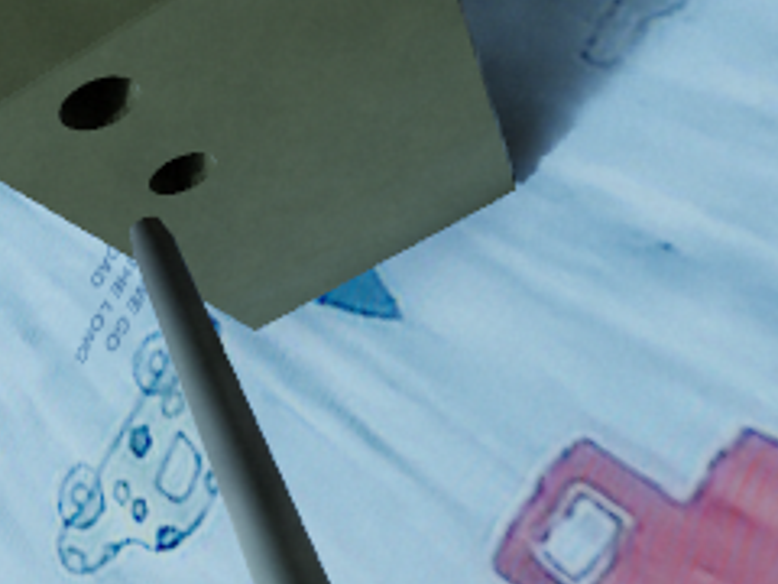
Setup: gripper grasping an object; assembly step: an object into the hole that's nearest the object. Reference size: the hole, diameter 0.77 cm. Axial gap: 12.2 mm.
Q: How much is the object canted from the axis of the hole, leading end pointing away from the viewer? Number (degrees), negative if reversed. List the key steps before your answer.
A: Leading end at (145, 225)
20 mm back along its center line: (247, 476)
If it were straight, that would be at (246, 480)
The difference has a component of 3.1 px toward the viewer
At about 2.99 px/mm, that's 3.1 / 2.99 = 1.0 mm
Its back end leans asin(1.0 / 20) = 3° that way, so its leading end points away from the viewer
Answer: 3
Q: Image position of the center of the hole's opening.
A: (99, 104)
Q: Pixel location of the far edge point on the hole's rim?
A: (108, 125)
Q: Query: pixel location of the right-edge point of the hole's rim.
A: (139, 88)
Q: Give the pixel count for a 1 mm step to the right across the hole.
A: 11.1
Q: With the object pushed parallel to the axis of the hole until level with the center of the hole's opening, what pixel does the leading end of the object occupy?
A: (99, 109)
